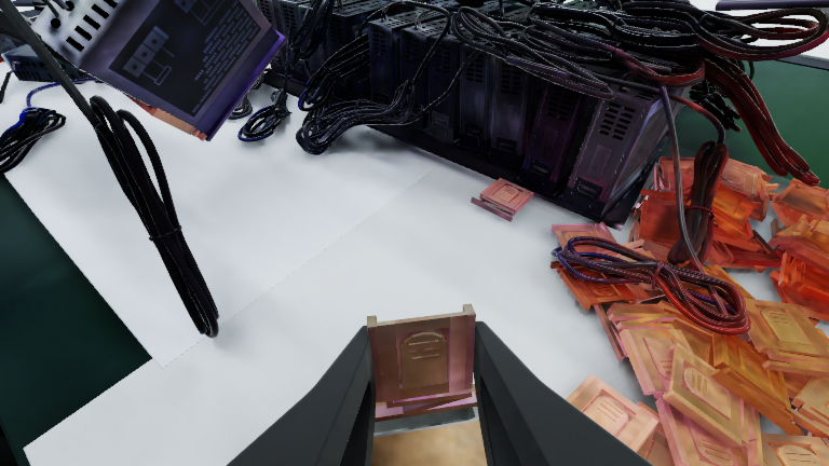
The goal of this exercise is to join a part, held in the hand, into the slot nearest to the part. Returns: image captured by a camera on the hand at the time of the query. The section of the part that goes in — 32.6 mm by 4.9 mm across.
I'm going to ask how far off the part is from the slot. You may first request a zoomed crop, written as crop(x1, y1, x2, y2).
crop(270, 206, 530, 466)
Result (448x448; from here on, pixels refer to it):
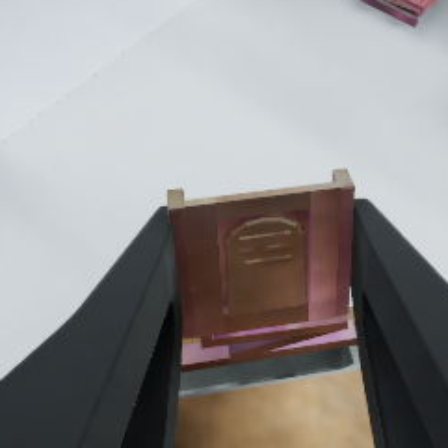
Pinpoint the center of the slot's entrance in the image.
[250, 361]
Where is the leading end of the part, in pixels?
[265, 349]
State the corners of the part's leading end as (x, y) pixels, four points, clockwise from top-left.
[173, 353], [351, 326], [357, 345], [175, 374]
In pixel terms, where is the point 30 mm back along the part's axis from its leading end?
[261, 218]
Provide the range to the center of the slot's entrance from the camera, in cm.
12.9 cm
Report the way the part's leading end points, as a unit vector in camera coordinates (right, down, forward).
[0.03, 0.90, 0.44]
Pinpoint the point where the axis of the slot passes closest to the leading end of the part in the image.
[249, 349]
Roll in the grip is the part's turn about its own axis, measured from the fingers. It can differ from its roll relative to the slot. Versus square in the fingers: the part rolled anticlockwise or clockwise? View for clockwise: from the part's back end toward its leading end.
Anticlockwise
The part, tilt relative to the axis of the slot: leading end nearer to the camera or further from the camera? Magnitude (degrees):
0°
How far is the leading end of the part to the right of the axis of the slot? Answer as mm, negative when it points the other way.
3
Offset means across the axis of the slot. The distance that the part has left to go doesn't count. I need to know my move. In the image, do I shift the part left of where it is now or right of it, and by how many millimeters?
Left of it, 3 mm
